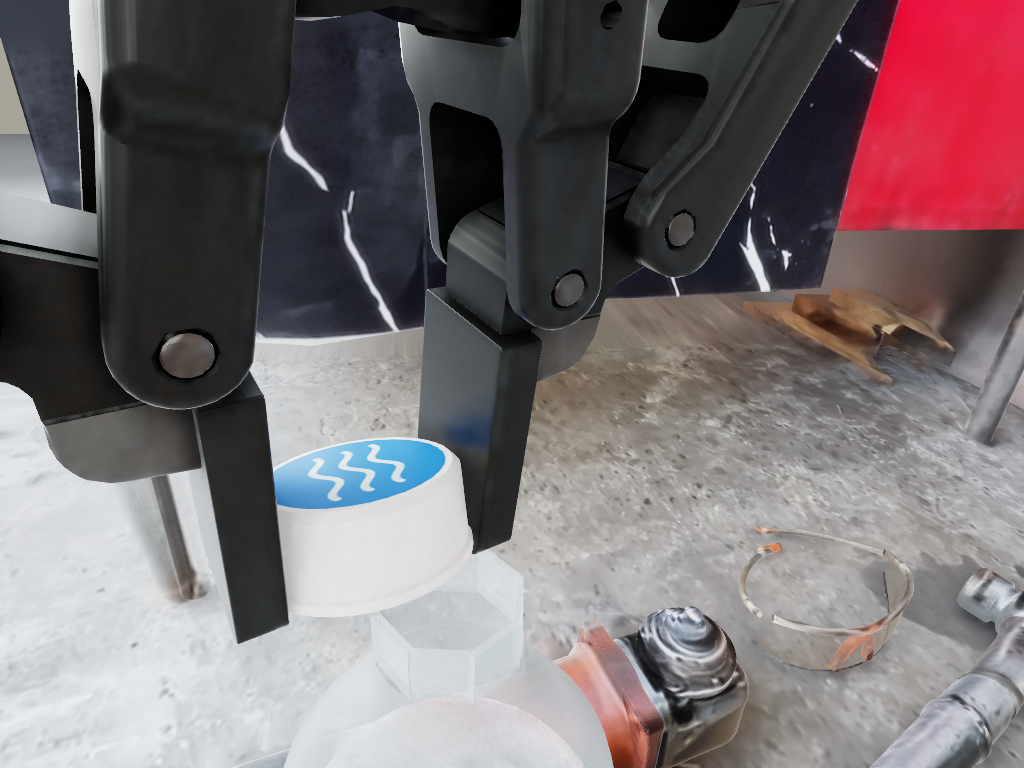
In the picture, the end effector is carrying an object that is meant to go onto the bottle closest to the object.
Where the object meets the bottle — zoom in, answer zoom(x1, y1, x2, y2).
zoom(150, 258, 660, 768)
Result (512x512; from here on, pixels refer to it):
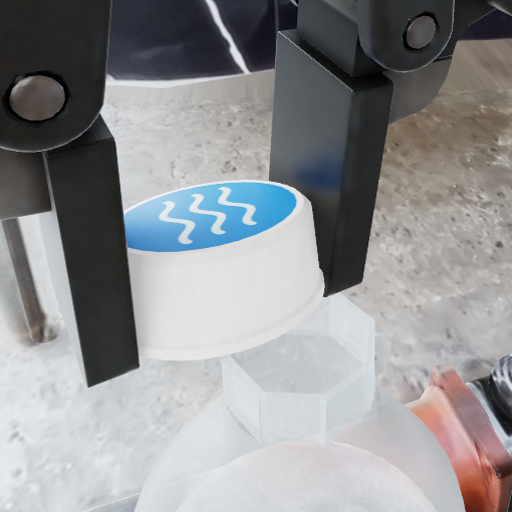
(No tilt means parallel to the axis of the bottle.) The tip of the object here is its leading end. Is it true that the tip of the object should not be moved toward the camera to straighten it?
Yes
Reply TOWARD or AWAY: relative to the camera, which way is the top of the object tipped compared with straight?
AWAY
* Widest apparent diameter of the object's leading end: 217 px
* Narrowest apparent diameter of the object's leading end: 99 px
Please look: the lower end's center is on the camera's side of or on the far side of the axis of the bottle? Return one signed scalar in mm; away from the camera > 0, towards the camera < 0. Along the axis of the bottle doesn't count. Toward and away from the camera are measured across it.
-1.4
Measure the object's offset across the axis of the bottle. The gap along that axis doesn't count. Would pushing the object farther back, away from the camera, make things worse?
No
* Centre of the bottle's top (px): (300, 338)
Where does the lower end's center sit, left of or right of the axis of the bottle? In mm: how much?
12.3 mm left
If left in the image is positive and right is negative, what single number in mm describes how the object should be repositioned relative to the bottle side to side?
-12.3 mm
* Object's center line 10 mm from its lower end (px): (211, 237)
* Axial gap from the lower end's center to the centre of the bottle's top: 11.4 mm
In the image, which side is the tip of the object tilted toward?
Right
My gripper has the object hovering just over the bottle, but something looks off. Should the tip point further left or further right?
Further left.
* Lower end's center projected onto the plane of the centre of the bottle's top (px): (225, 351)
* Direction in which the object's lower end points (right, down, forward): [0.09, 0.97, 0.24]
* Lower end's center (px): (221, 297)
